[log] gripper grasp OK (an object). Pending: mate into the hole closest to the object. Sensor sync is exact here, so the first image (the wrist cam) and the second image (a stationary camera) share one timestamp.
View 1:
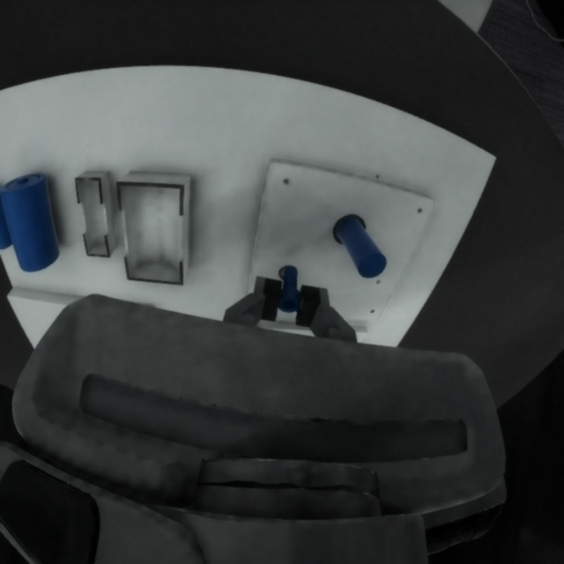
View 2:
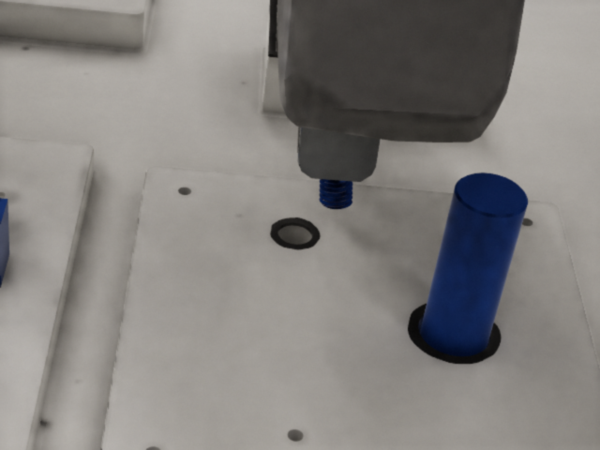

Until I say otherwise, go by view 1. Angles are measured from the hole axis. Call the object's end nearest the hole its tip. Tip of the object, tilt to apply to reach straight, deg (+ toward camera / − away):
-3.8°

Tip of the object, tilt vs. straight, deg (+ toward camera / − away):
3.8°

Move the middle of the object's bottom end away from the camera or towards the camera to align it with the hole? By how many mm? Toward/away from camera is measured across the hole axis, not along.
away, 9 mm

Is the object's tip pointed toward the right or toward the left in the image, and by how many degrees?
Toward the right, 9.9°

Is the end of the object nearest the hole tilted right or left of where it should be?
right

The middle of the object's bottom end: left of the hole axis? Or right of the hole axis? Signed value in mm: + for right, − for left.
2

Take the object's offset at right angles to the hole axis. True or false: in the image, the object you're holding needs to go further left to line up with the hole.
True
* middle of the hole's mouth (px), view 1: (288, 273)
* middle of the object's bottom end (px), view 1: (290, 271)
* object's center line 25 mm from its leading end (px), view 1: (289, 300)
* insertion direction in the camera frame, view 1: [-0.10, -0.62, 0.78]
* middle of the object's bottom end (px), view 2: (335, 201)
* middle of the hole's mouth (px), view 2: (295, 233)
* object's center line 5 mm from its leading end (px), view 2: (335, 183)
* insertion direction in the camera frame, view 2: [-0.11, 0.79, 0.61]
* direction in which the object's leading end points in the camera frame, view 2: [0.01, 0.87, 0.50]
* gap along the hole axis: 10 mm
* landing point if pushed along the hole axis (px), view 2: (330, 233)
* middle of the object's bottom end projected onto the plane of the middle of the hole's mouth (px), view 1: (289, 261)
